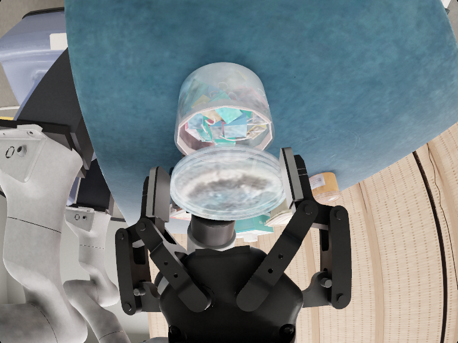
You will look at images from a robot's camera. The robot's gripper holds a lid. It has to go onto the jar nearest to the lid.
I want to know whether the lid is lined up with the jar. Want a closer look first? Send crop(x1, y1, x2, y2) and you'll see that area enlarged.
crop(160, 50, 340, 230)
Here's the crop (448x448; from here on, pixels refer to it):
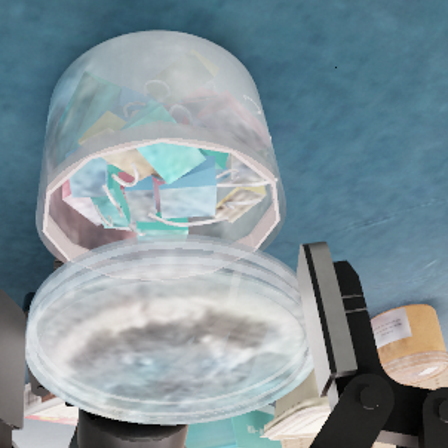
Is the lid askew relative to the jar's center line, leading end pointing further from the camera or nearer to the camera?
further
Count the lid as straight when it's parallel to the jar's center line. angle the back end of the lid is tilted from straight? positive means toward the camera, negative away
+12°
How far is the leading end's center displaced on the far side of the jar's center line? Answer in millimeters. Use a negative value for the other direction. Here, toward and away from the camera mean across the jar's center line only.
4
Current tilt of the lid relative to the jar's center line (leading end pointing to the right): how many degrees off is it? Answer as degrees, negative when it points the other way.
2
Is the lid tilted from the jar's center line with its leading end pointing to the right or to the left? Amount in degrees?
right, 2 degrees
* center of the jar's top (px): [161, 224]
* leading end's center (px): [172, 336]
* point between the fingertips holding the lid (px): [148, 262]
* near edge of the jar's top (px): [155, 140]
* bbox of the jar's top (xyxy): [43, 141, 279, 280]
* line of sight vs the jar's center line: 55 degrees
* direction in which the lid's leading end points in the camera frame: [-0.02, -0.80, 0.60]
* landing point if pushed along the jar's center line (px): [165, 230]
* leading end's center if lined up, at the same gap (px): [168, 332]
